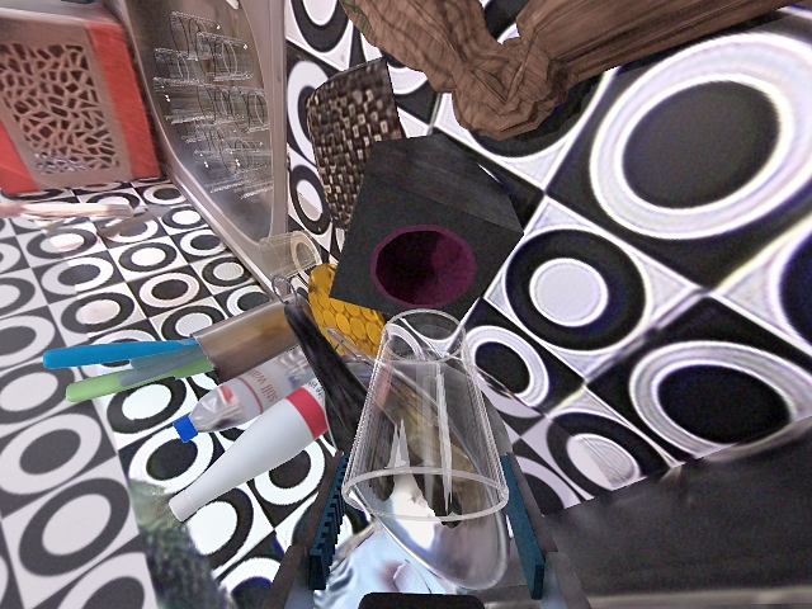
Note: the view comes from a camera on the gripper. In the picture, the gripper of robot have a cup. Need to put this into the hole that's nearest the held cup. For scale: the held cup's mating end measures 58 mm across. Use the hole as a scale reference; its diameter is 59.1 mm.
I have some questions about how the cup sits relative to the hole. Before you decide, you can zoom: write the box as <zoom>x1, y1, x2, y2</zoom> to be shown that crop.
<zoom>240, 120, 610, 490</zoom>
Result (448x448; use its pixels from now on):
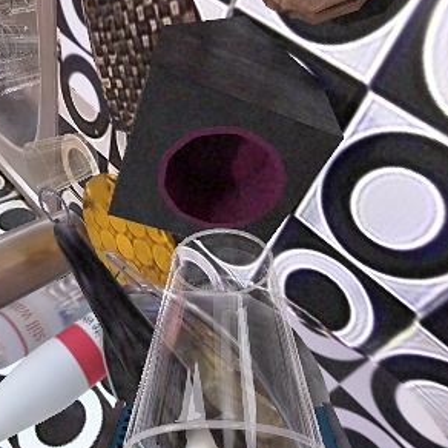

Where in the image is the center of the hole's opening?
(220,183)

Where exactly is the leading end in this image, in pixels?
(222,263)

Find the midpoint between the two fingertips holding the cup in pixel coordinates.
(222,421)

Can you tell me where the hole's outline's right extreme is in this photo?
(278,182)

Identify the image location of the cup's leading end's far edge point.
(222,293)

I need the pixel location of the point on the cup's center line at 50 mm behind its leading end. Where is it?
(222,356)

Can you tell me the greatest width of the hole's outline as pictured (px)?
113 px

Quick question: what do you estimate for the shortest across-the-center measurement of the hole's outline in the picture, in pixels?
90 px

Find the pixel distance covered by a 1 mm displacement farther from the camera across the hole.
1.5

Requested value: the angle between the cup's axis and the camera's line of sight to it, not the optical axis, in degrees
50.2 degrees

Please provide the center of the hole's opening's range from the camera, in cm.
20.4 cm

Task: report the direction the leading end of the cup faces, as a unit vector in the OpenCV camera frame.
[0.04, -0.70, 0.71]

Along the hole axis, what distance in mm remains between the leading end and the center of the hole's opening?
31.9 mm

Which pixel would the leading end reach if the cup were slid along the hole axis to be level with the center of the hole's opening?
(222,220)

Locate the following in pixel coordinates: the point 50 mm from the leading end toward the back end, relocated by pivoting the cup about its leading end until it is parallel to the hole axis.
(222,356)

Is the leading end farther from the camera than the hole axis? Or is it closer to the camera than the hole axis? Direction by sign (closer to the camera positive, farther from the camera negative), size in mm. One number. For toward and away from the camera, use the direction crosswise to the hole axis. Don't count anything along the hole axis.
-26.8

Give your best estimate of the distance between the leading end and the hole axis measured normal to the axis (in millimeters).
26.8 mm
